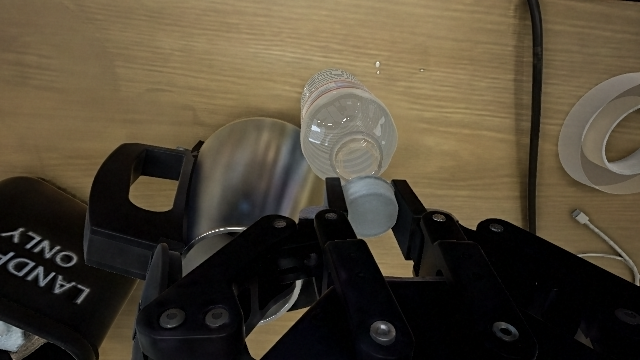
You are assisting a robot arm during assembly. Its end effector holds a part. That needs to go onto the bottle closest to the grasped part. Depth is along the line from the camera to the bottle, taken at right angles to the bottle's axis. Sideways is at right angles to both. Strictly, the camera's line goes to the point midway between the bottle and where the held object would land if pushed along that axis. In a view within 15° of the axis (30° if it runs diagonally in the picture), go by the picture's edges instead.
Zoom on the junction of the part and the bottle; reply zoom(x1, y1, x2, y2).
zoom(290, 130, 430, 270)
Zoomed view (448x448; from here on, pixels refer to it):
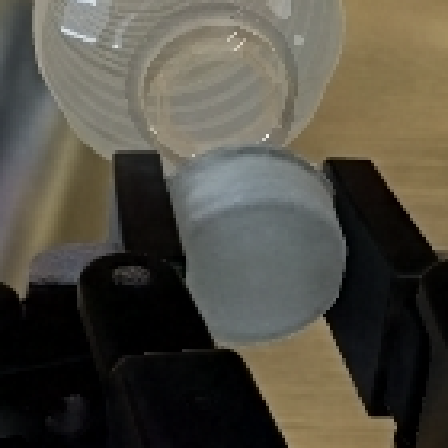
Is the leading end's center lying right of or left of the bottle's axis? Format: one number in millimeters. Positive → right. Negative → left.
-3.7
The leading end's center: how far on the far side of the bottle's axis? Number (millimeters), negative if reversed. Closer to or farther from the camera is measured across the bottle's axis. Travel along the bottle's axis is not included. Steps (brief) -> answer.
Leading end at (240, 226), bottle at (221, 110)
Gap along the axis ≈ 28.4 mm
Pushed straight on, it lands at (213, 151)
Its miss has a component of 35.6 px away from the camera
Scale that way ≈ 5.44 px/mm
Offset = 35.6 / 5.44 = 6.5 mm
Final answer: 6.5
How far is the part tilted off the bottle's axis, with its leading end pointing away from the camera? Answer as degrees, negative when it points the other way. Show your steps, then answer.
If it were straight, the part would be seen about 28° from end-on
It's seen about 37° from end-on
Its back end leans 37 - 28 = 9° away from the camera, so its leading end points toward the camera
Final answer: -9
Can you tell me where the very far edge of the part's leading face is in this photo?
(269, 296)
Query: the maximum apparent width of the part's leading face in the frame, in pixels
197 px
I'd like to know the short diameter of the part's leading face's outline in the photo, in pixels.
157 px
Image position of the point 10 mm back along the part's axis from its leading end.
(251, 267)
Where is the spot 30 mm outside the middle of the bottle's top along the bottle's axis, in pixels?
(252, 184)
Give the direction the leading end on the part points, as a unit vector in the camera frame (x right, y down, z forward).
[-0.04, -0.53, 0.85]
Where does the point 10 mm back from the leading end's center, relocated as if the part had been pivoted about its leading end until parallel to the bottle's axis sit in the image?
(252, 258)
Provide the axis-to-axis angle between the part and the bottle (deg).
9 degrees
